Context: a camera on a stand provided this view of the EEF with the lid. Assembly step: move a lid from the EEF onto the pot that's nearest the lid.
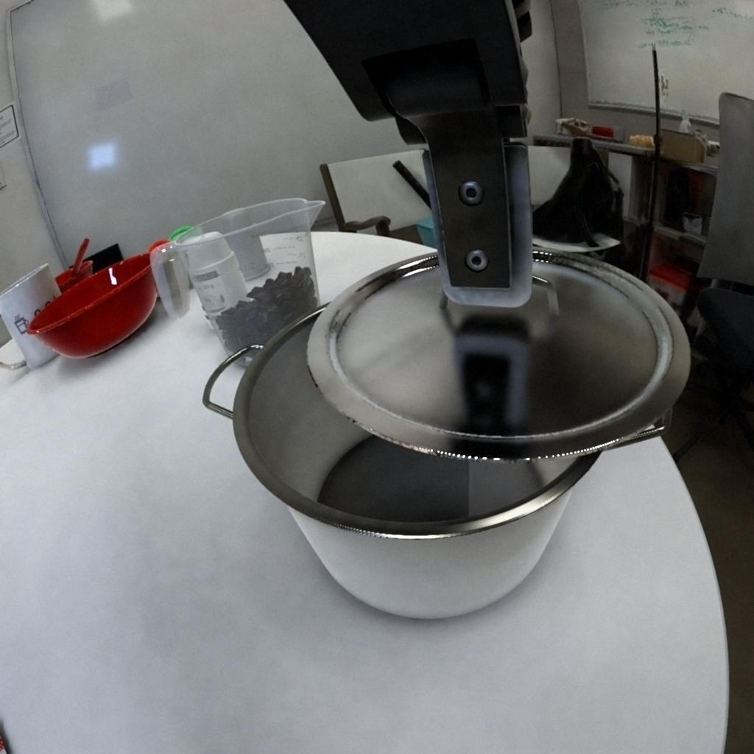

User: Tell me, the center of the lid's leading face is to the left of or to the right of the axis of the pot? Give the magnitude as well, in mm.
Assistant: right, 20.0 mm
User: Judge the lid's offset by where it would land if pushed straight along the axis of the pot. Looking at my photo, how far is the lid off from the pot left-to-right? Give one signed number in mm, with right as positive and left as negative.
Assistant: +20.0 mm
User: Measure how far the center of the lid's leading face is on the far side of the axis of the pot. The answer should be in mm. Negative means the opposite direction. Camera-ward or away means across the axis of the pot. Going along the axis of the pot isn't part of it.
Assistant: 11.6
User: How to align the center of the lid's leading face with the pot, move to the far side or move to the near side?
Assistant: near side
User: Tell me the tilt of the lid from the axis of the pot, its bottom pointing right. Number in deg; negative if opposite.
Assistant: 3
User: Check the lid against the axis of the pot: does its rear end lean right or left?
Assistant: left
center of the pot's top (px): [420, 357]
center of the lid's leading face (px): [498, 317]
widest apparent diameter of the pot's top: 387 px
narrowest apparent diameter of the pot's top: 259 px
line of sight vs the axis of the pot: 55°
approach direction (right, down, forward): [0.14, 0.78, 0.61]
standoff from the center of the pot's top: 4.7 mm
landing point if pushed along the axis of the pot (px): [497, 332]
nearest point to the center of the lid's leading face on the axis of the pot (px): [419, 341]
